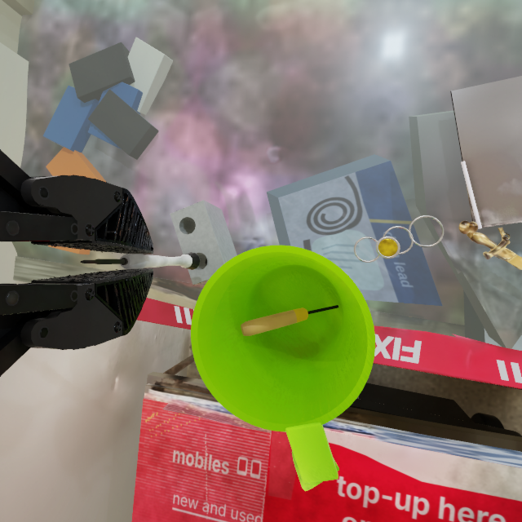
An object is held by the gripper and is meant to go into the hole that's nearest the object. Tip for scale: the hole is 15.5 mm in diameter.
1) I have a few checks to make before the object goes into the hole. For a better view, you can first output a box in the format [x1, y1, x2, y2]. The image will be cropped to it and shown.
[140, 220, 240, 320]
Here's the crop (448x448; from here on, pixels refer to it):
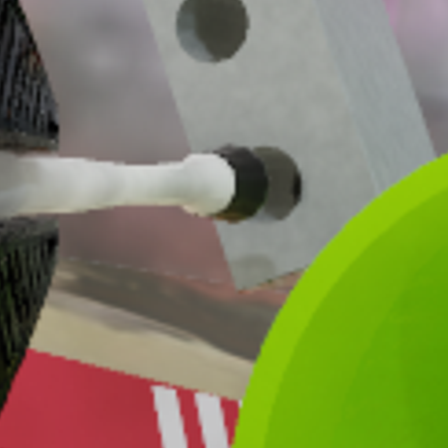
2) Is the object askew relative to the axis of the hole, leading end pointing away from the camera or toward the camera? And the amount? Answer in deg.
Away, 1°
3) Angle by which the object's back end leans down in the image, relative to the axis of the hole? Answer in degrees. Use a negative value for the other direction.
1
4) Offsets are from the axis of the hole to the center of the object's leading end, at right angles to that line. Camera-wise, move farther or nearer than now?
Farther
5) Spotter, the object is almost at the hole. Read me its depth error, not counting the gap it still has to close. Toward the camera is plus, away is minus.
+4.5 mm
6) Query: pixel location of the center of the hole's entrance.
[264, 185]
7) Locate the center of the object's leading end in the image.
[234, 183]
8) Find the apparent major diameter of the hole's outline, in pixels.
80 px
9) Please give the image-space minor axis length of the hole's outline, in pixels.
74 px
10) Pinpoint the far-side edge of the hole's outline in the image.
[227, 184]
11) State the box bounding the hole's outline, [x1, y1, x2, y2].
[227, 145, 302, 225]
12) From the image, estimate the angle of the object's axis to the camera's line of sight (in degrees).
22°
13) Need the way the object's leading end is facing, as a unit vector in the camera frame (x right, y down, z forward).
[0.18, 0.00, 0.98]
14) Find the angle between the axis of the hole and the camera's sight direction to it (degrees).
22°
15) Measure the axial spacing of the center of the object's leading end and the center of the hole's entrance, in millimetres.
25.6 mm
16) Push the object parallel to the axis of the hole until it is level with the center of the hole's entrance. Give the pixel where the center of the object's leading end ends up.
[285, 185]
